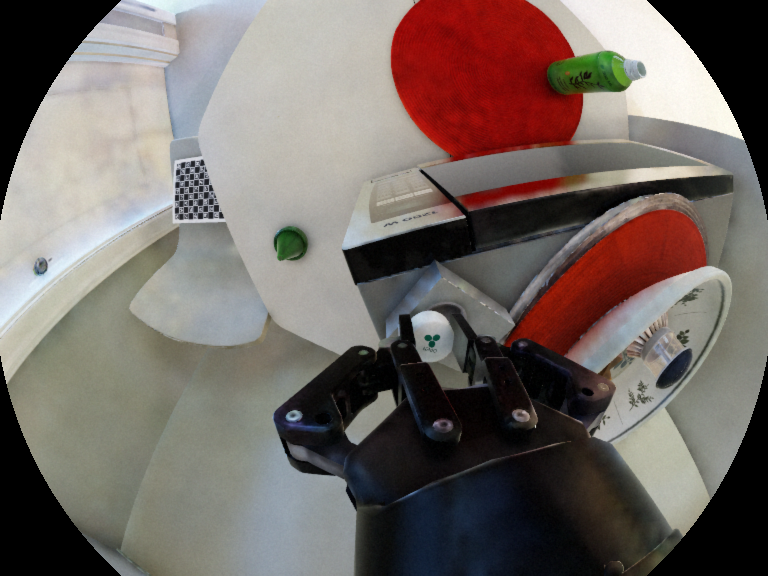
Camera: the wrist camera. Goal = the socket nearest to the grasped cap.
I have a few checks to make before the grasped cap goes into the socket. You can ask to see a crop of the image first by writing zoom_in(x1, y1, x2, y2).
zoom_in(380, 280, 510, 410)
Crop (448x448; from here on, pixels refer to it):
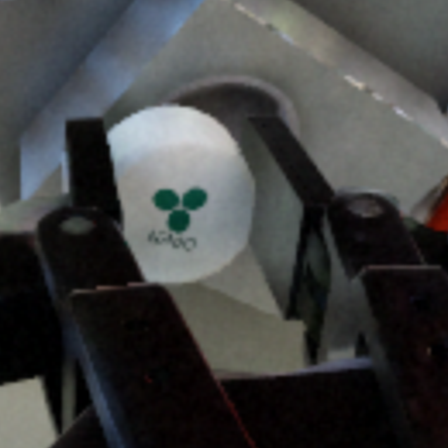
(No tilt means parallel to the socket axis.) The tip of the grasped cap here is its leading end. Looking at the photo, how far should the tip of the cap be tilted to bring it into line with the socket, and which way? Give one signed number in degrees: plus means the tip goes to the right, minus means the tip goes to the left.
4°
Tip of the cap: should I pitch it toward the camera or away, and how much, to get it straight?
Toward, 15°
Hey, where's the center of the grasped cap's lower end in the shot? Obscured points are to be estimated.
(164, 175)
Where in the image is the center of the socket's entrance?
(217, 144)
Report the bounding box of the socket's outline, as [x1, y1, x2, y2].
[142, 83, 290, 200]
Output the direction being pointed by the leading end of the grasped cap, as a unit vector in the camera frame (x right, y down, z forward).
[-0.01, -0.28, 0.96]
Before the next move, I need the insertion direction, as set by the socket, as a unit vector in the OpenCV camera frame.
[-0.01, -0.53, 0.85]
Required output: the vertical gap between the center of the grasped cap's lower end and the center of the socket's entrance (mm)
8.8
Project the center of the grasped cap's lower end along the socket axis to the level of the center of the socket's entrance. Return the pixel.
(158, 146)
